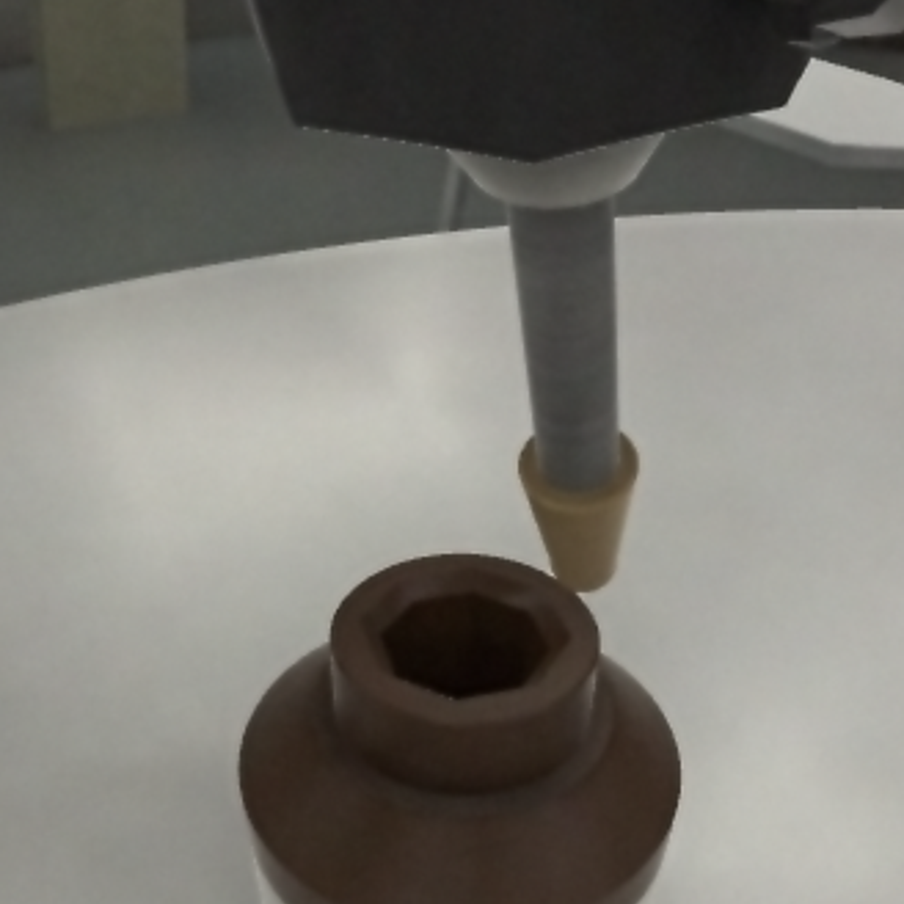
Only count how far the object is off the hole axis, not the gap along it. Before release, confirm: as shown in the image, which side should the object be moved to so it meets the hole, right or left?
Left

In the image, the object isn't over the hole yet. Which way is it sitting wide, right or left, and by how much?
Right, 8.8 mm

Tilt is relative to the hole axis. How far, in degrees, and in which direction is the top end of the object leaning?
7° to the left

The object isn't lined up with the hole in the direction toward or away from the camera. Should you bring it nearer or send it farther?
Farther

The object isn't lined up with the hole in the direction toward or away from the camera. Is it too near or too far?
Too near

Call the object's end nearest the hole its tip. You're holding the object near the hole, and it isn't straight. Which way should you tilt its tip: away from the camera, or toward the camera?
toward

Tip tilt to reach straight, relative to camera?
23° toward the camera.
